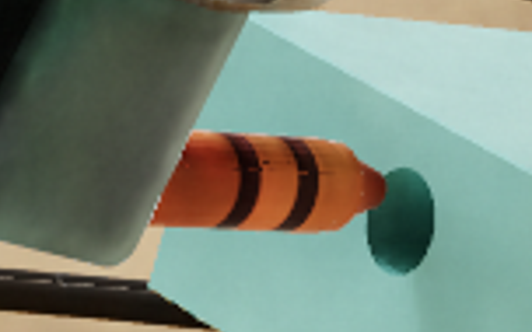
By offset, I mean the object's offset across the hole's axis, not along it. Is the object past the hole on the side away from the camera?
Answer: Yes

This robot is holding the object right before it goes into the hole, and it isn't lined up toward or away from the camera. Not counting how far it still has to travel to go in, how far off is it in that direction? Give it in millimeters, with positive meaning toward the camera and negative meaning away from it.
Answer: -1.1 mm

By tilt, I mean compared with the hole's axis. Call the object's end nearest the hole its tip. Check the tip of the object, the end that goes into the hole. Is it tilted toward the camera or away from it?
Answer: Away from it

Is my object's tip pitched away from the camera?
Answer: Yes.

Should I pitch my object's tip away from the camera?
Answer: No.

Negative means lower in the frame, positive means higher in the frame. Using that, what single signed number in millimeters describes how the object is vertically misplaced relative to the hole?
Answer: +2.6 mm

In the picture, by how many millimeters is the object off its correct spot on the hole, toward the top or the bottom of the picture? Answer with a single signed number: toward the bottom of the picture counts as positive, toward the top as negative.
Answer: -2.6 mm
